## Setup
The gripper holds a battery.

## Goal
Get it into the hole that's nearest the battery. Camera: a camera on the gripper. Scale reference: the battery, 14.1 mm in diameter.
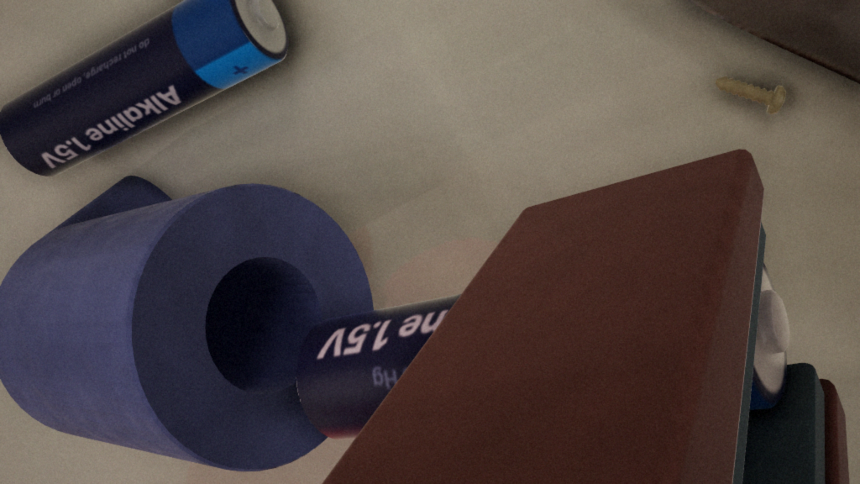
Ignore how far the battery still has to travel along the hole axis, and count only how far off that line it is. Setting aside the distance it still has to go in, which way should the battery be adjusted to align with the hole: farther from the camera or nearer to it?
Nearer
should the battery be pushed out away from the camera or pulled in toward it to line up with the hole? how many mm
pulled in toward the camera, 4.8 mm
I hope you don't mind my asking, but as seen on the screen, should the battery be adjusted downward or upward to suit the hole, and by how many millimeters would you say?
Upward, 6.1 mm
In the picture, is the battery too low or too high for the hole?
It's too low in the picture.
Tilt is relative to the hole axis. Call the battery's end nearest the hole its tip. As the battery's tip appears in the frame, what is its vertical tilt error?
Tip tilted down
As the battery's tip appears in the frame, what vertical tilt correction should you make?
Tip tilted up
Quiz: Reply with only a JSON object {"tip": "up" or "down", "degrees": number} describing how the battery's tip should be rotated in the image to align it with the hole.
{"tip": "up", "degrees": 8}
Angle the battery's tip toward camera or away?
away
